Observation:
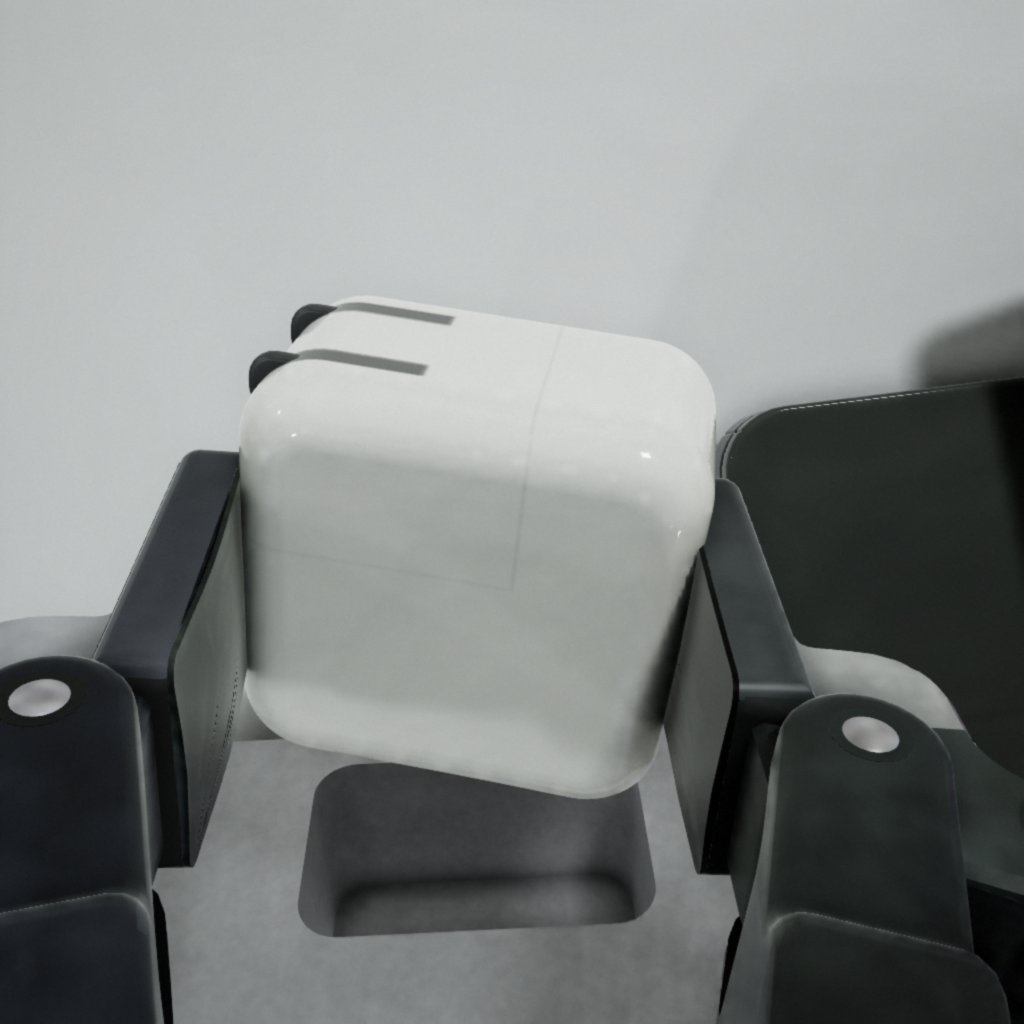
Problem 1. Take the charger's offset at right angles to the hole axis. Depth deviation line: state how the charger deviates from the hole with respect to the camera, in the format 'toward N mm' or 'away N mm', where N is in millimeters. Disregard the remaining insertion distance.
toward 9.1 mm

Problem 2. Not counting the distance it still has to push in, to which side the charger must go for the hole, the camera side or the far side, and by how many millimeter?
To the far side, 9.1 mm.

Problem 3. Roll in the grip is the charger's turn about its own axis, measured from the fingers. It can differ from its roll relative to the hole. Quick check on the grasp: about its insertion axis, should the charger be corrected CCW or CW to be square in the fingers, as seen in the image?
CCW

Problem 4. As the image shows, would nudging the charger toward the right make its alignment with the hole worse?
No

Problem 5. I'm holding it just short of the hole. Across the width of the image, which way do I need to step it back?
To the right.

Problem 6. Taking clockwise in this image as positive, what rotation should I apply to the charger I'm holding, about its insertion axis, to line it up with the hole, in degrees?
-11°

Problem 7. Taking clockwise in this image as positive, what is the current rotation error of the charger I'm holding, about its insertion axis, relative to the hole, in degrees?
+11°

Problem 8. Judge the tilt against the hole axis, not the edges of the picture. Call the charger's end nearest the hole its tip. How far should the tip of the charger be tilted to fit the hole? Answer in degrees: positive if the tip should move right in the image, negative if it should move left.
+8°
